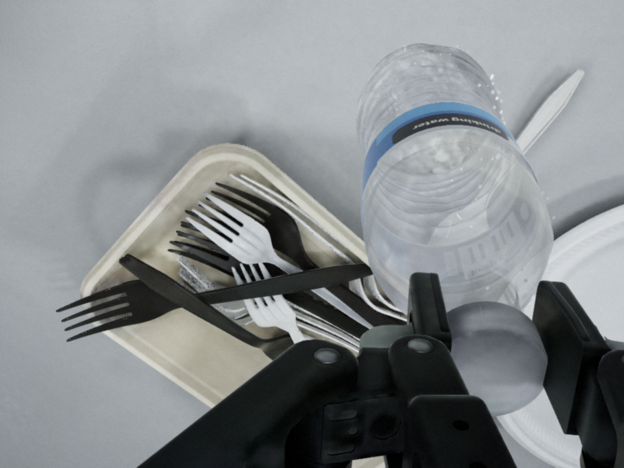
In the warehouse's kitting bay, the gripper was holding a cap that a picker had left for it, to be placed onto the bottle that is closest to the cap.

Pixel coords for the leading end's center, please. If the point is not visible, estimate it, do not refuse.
(481, 344)

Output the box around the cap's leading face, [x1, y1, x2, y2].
[425, 299, 539, 386]

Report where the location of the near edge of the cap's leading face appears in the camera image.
(470, 300)

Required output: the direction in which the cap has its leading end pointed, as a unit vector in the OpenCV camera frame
[0.08, -0.49, 0.87]

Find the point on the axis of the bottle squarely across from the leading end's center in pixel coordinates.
(477, 329)

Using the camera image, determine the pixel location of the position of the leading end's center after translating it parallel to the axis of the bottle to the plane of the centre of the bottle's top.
(480, 342)

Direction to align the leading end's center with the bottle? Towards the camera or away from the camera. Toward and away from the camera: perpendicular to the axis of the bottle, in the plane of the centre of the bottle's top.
towards
